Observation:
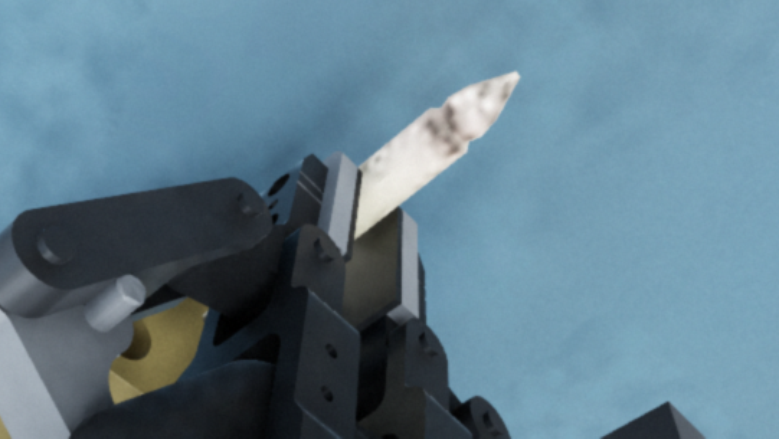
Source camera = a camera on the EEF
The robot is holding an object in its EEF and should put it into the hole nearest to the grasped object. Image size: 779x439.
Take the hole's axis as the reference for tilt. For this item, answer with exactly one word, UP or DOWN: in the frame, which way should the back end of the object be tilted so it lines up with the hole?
DOWN
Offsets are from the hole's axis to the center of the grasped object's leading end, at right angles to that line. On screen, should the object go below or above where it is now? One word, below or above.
above
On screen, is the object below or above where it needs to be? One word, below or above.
below
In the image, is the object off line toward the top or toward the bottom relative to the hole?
Toward the bottom
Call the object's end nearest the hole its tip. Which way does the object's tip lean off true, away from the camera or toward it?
Toward
